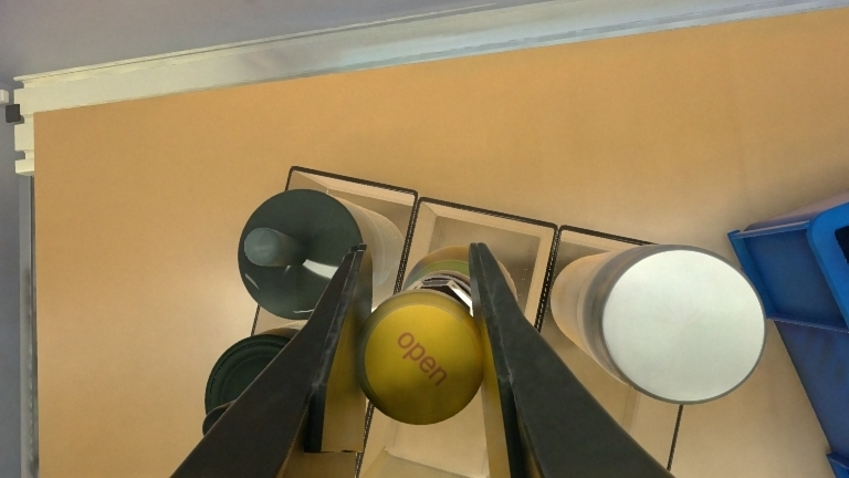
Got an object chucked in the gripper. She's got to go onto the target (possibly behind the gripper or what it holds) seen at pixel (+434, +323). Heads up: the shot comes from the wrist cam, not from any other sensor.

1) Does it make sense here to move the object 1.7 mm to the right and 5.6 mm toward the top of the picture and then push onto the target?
Not yet. Swing the object's back end 7° to the left and 3° toward the top of the picture, pivoting on its leading end. Then make that move, and push it straight on.
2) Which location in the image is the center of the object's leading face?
(421, 349)
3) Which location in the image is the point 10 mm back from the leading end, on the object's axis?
(420, 357)
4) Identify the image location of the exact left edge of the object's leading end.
(360, 349)
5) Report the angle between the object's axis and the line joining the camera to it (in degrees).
11
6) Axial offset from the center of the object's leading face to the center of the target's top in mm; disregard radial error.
Hard to tell when looking along the axis: roughly 12 to 29 mm. A look from the side would settle it.
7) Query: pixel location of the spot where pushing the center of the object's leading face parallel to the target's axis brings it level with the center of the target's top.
(428, 341)
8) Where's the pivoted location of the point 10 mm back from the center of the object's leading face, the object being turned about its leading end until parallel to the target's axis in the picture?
(415, 355)
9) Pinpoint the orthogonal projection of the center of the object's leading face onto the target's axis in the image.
(427, 328)
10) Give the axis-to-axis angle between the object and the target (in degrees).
8
